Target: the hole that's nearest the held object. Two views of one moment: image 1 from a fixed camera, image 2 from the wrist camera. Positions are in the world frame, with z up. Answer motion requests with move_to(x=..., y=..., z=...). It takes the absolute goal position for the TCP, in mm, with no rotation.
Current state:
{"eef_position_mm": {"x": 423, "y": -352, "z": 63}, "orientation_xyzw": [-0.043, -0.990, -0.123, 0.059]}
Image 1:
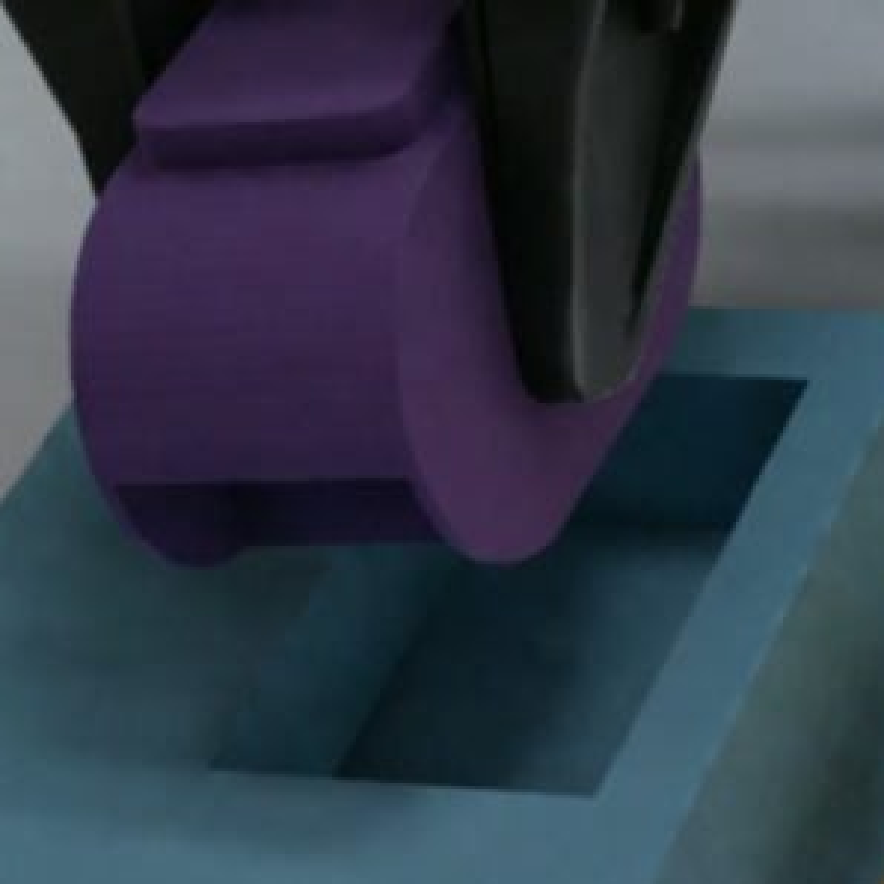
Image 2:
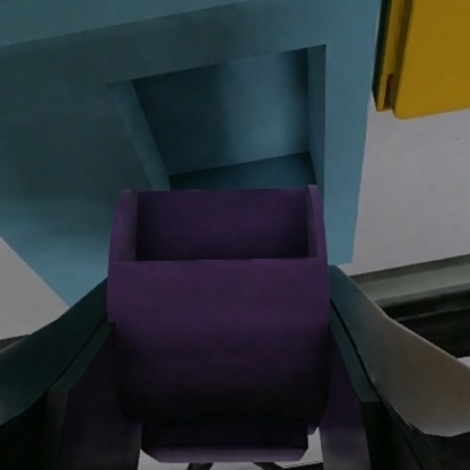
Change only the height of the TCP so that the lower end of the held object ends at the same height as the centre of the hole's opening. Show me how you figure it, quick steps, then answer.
Now at {"x": 423, "y": -352, "z": 63}
Move by {"x": 0, "y": 0, "z": -13}
x: 423 + 0 = 423
y: -352 + 0 = -352
z: 63 - 13 = 50
So: move_to(x=423, y=-352, z=50)
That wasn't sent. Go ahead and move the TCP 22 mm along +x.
move_to(x=445, y=-352, z=63)
